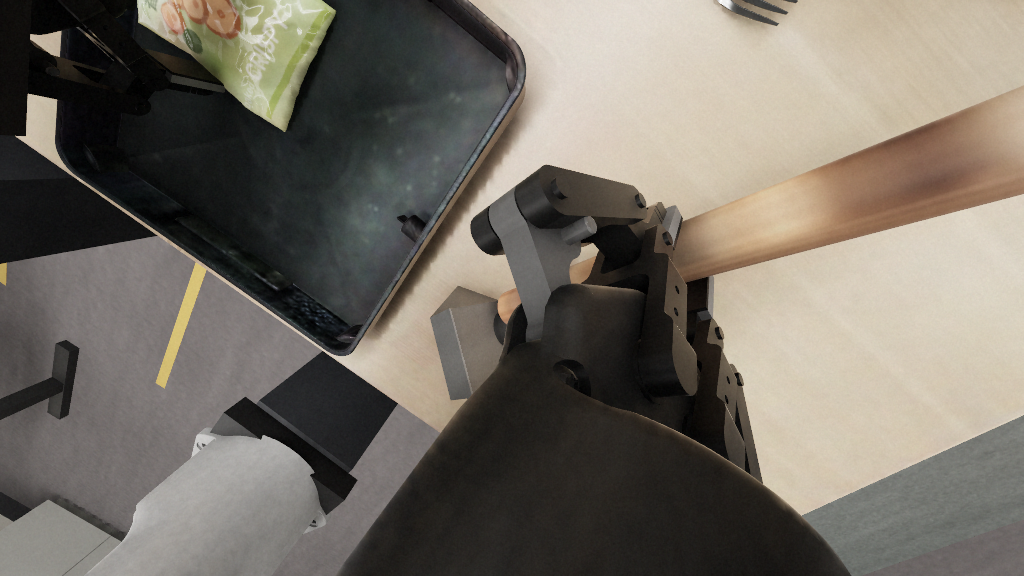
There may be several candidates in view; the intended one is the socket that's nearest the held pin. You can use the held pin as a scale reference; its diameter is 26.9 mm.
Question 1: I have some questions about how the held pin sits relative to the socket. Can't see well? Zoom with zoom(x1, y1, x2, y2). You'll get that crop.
zoom(430, 260, 560, 390)
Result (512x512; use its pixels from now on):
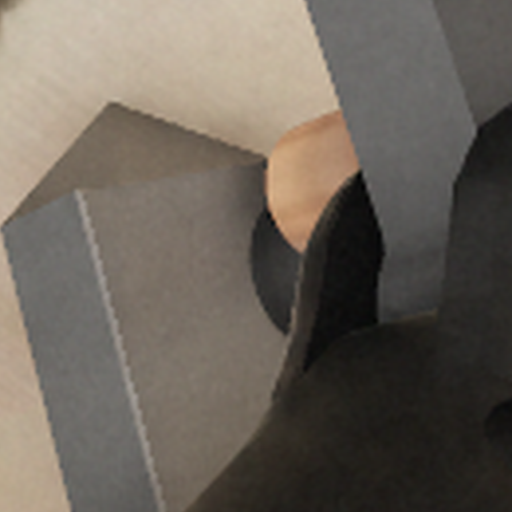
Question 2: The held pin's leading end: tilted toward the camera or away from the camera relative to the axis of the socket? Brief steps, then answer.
Leading end at (316, 194)
10 mm back along its center line: (351, 183)
If it were straight, that would be at (353, 180)
The difference has a component of 2.4 px toward the camera
At about 3.69 px/mm, that's 2.4 / 3.69 = 0.7 mm
Its rear end leans asin(0.7 / 10) = 4° that way, so its leading end points away from the camera
Answer: Away
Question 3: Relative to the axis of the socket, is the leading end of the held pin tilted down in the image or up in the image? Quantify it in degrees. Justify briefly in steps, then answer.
Leading end at (316, 194)
10 mm back along its center line: (351, 183)
If it were straight, that would be at (353, 180)
The difference has a component of 2.0 px down in the image
At about 5.48 px/mm, that's 2.0 / 5.48 = 0.4 mm
Its rear end leans asin(0.4 / 10) = 2° that way, so its leading end points up in the image
Answer: Up, 2°
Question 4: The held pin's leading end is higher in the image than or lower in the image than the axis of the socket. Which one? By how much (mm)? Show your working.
Leading end at (316, 194), socket at (312, 269)
Gap along the axis ≈ 5.6 mm
Pushed straight in, it lands at (297, 202)
Its miss has a component of 68.8 px up in the image
Scale that way ≈ 5.27 px/mm
Offset = 68.8 / 5.27 = 13.1 mm
Answer: Higher, 13.1 mm
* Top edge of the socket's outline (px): (285, 193)
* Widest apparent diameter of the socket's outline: 164 px
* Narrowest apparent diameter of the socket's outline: 116 px
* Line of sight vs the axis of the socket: 45°
